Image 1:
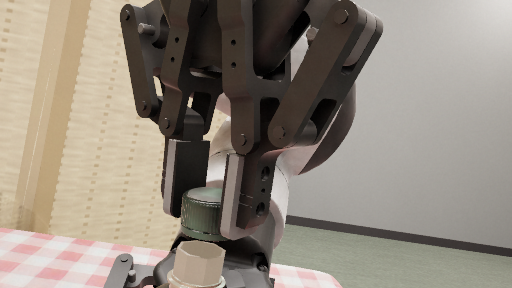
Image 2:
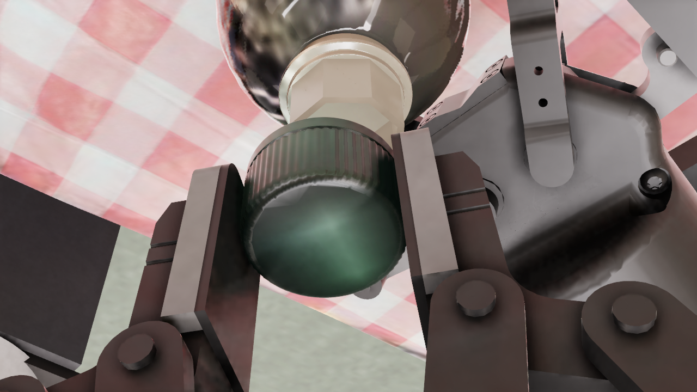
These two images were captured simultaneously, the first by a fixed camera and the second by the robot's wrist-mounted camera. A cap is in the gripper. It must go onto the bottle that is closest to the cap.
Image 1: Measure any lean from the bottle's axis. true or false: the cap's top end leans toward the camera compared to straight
true
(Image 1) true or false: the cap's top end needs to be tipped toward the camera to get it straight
false
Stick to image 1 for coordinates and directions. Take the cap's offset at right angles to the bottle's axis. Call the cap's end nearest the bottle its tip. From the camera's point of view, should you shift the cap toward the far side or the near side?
The far side
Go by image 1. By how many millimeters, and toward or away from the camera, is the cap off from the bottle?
3 mm toward the camera.
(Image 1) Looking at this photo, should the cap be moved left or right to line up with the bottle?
It should be moved left.
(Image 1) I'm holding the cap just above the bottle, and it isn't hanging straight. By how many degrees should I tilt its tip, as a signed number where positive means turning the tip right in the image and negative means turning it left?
-4°
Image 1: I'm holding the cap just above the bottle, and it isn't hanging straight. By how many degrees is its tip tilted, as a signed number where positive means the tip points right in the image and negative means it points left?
4°
